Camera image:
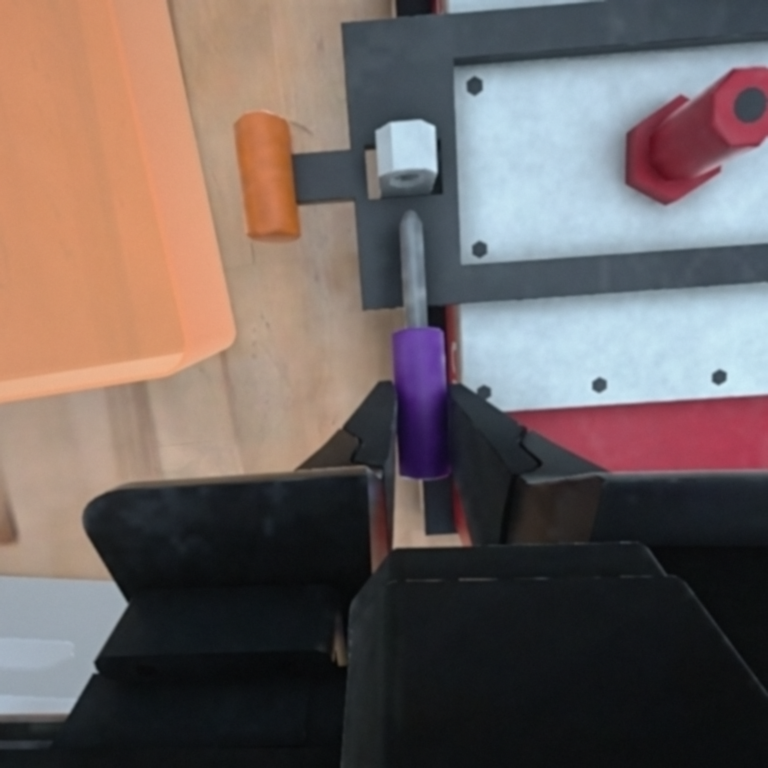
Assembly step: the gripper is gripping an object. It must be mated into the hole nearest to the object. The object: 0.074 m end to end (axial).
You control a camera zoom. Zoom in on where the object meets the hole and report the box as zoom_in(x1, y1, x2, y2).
zoom_in(300, 120, 500, 320)
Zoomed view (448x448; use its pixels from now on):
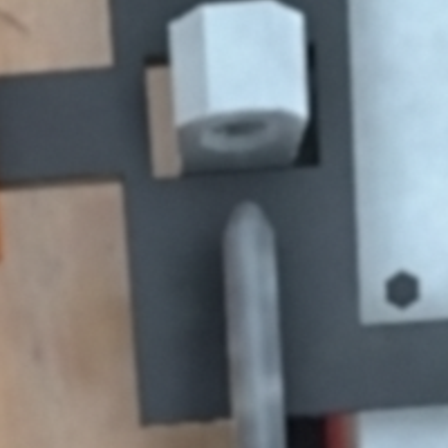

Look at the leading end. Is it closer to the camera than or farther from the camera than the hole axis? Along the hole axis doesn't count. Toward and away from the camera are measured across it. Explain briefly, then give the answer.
Leading end at [246, 206], hole at [240, 135]
Gap along the axis ≈ 8.9 mm
Pushed straight in, it lands at [242, 131]
Its miss has a component of 4.6 px closer to the camera
Scale that way ≈ 2.81 px/mm
Offset = 4.6 / 2.81 = 1.6 mm
=> Closer

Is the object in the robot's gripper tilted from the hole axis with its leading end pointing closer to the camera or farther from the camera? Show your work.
If it were straight, the object would be seen about 76° from end-on
It's seen about 64° from end-on
Its rear end leans 76 - 64 = 12° closer to the camera, so its leading end points farther from the camera
=> Farther
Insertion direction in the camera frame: [-0.07, -0.99, -0.16]
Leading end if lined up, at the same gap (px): [244, 209]
